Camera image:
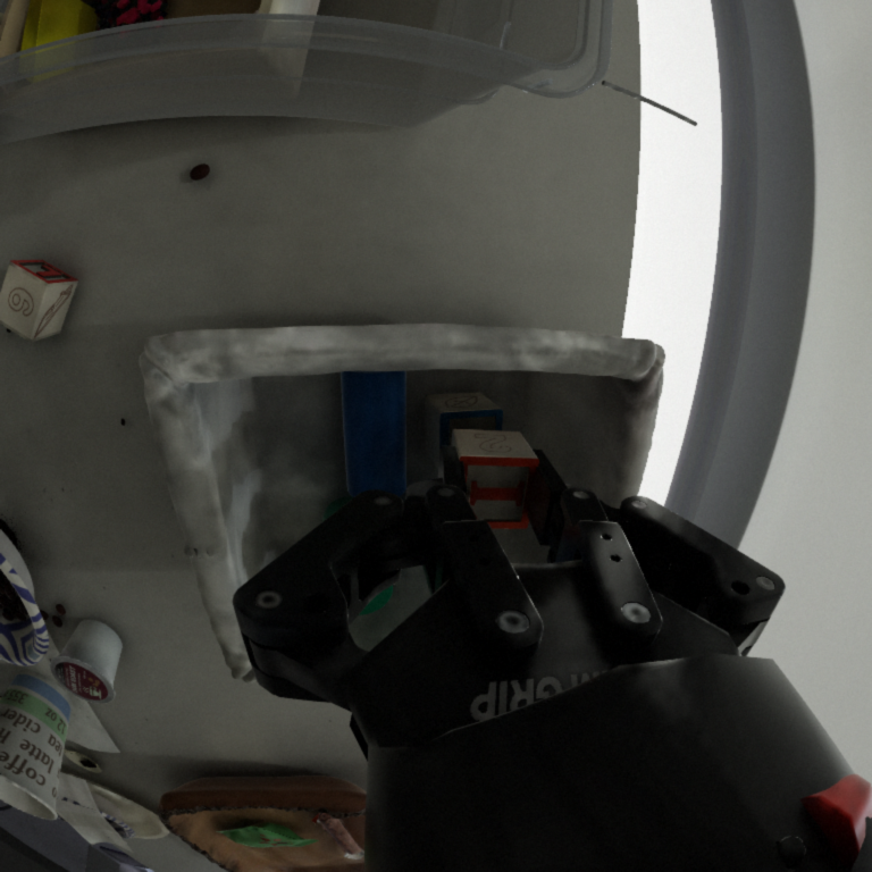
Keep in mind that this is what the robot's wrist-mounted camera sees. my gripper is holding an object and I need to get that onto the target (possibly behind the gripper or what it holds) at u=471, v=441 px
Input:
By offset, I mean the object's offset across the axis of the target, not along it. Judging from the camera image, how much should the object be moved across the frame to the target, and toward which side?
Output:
1 mm toward the left
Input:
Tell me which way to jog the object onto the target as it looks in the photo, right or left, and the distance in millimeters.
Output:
Left, 1 millimeter
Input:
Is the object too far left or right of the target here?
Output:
right
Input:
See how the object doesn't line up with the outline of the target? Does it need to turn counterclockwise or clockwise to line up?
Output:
counterclockwise
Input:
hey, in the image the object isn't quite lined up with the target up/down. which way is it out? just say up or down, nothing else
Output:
down
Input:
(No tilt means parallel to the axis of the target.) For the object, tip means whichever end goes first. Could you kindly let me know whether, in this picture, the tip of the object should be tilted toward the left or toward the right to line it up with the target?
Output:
The tip should be tilted toward the left.
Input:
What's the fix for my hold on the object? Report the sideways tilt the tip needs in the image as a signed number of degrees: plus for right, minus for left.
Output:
-12°
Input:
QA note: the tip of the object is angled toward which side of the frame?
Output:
Right
